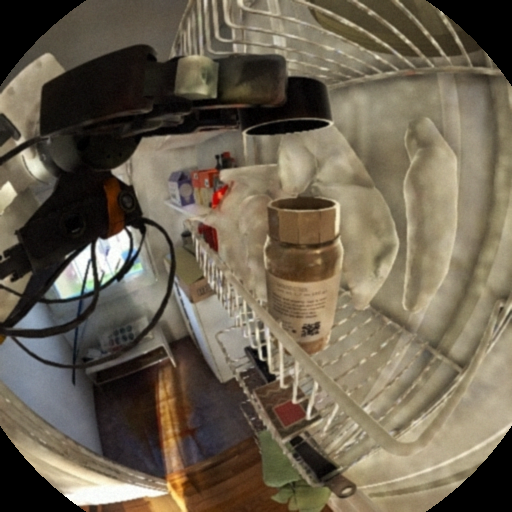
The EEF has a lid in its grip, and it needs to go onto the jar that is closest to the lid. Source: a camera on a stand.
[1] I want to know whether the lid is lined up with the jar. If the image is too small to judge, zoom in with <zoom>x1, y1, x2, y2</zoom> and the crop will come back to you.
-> <zoom>190, 70, 370, 250</zoom>
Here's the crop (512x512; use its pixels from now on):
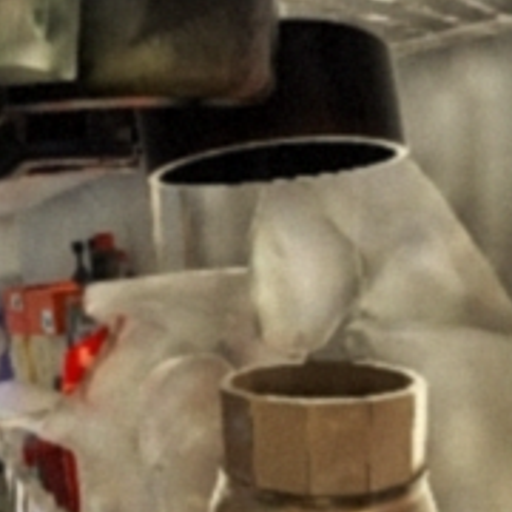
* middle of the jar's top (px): (322, 376)
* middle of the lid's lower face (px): (277, 165)
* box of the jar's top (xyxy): [219, 358, 425, 401]
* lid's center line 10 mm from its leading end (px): (268, 111)
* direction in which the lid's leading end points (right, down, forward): [0.15, 0.90, 0.41]
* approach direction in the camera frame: [0.08, 0.90, 0.43]
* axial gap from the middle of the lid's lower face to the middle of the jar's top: 38.8 mm
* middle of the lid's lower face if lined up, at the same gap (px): (312, 167)
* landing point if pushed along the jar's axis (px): (289, 382)

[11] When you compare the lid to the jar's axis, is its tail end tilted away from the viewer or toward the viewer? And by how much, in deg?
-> away, 1 degree

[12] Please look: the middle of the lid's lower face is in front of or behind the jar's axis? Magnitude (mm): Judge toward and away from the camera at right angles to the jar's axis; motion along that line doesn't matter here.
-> Unclear from this view: probably between 14.0 mm in front and 3.0 mm in front. A closer look or another angle would help.

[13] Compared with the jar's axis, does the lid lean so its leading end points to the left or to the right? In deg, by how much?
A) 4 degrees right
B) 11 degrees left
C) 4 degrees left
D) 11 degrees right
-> A
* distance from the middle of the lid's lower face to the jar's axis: 7.9 mm
